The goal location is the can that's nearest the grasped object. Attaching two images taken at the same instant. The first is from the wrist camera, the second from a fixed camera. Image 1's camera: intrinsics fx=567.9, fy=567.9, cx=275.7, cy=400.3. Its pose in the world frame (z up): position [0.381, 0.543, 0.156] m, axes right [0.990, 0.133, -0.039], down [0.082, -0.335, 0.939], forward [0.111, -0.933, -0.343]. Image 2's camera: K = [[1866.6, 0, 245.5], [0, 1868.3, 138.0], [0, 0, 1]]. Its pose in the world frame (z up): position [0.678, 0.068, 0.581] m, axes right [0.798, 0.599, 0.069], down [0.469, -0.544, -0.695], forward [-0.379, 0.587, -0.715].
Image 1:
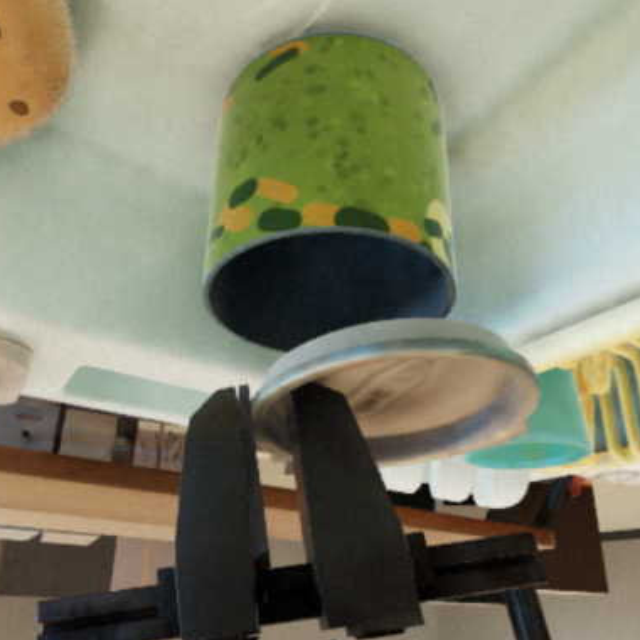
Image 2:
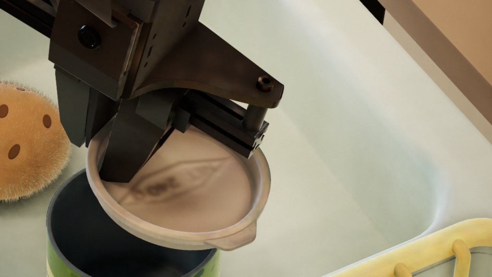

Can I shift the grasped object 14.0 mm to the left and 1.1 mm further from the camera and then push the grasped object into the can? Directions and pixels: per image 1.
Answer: No. Tilt the grasped object's rear end 6° to the left and 5° further from the camera, pivoting on its leading end. Then make that move, and push it straight in.
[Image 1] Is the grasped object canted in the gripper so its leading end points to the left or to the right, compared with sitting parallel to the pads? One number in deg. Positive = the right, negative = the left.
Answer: +5
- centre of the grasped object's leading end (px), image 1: (385, 386)
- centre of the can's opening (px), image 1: (327, 306)
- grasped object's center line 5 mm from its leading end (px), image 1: (388, 406)
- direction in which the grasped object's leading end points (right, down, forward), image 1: [-0.05, -0.90, 0.43]
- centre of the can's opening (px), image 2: (135, 220)
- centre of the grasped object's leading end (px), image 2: (175, 187)
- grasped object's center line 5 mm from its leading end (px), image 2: (177, 177)
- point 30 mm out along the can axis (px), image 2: (137, 163)
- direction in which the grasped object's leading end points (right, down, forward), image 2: [-0.19, 0.71, 0.68]
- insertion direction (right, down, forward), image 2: [-0.07, 0.70, 0.72]
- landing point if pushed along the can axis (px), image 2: (172, 231)
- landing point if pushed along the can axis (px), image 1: (383, 302)
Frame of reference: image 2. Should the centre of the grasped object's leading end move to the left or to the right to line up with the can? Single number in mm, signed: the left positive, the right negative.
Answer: +13.4
